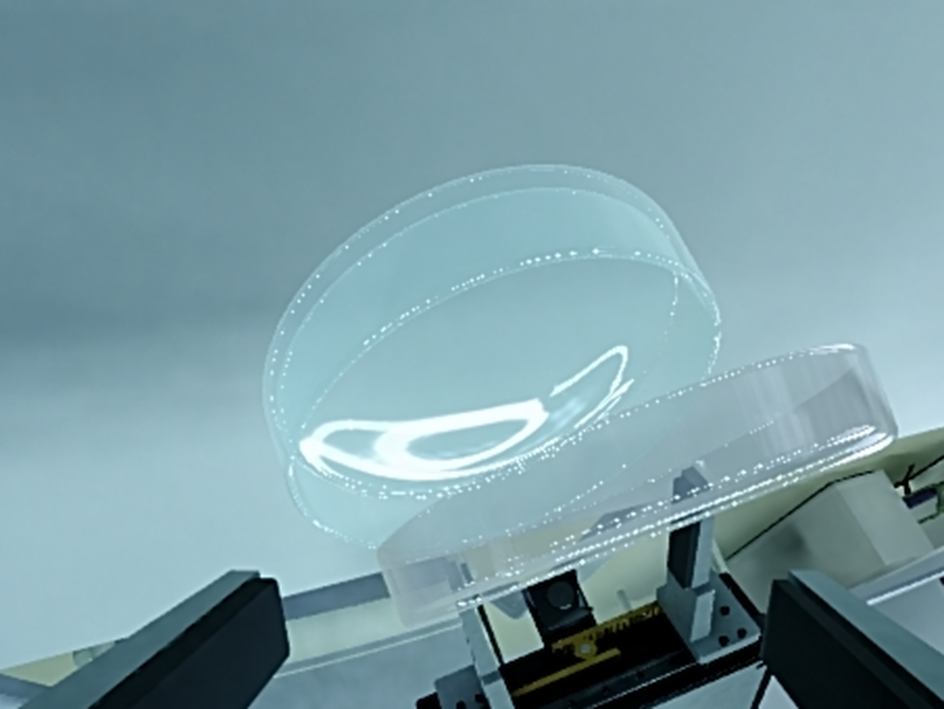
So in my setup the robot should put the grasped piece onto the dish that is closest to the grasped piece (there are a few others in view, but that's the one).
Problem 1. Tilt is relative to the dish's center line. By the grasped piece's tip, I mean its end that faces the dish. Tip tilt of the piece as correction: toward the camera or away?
As correction, the tip should be tilted 15.0° away from the camera.
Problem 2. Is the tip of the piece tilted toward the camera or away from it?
toward
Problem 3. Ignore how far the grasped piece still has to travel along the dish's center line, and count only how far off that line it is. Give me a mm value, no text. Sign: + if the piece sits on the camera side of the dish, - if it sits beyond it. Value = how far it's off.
-4
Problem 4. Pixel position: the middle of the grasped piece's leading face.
[603, 474]
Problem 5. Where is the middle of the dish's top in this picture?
[513, 445]
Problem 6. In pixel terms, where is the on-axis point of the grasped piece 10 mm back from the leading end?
[619, 516]
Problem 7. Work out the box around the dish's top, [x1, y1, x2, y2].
[288, 247, 721, 551]
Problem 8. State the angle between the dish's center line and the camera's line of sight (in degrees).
61.4
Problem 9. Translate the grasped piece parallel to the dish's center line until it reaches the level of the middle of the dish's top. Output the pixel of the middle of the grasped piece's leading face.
[579, 423]
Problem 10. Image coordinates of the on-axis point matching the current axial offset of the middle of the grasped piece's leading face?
[536, 498]
